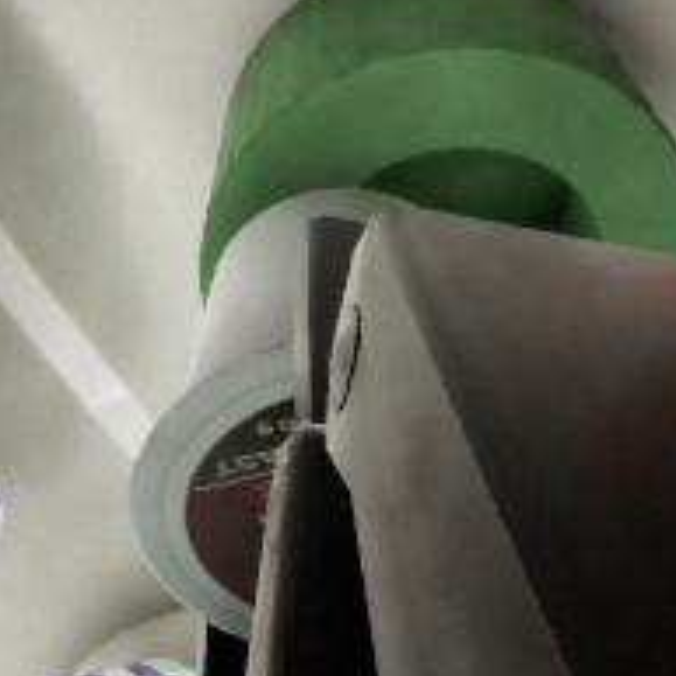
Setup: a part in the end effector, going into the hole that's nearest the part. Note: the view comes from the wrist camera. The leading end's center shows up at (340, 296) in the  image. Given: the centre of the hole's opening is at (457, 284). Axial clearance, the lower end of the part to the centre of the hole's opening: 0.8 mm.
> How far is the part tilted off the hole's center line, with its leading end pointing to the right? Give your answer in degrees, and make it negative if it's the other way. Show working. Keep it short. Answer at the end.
Leading end at (340, 296)
10 mm back along its center line: (344, 337)
If it were straight, that would be at (341, 337)
The difference has a component of 2.8 px to the right
At about 7.52 px/mm, that's 2.8 / 7.52 = 0.4 mm
Its back end leans asin(0.4 / 10) = 2° that way, so its leading end points to the left
Final answer: -2

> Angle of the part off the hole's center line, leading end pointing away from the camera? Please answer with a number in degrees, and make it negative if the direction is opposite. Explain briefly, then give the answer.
If it were straight, the part would be seen about 34° from end-on
It's seen about 34° from end-on
Its back end leans 34 - 34 = 0°
Final answer: 0

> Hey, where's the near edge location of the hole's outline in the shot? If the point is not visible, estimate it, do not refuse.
(445, 148)

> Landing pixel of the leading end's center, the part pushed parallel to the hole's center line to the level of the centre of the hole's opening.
(340, 293)

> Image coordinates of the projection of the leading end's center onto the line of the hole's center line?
(458, 287)
